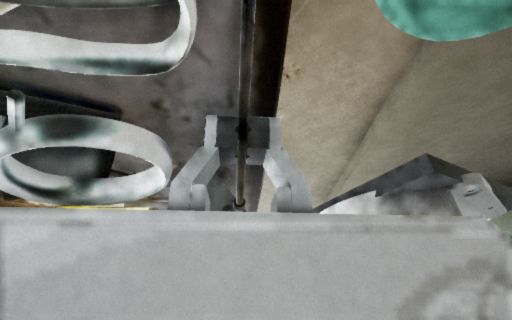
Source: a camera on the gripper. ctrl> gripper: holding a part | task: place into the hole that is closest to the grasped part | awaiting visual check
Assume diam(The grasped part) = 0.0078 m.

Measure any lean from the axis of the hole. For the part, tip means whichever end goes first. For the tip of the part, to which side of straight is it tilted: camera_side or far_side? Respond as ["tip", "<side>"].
["tip", "camera_side"]
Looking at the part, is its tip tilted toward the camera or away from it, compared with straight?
toward
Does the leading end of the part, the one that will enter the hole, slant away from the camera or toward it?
toward
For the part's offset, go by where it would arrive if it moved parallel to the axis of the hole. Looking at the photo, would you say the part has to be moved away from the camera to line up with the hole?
No
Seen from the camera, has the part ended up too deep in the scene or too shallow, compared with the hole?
Too deep
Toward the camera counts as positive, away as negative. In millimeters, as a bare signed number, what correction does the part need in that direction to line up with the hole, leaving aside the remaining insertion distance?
3.4
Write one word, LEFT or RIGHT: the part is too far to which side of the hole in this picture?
RIGHT
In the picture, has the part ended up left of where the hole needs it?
No
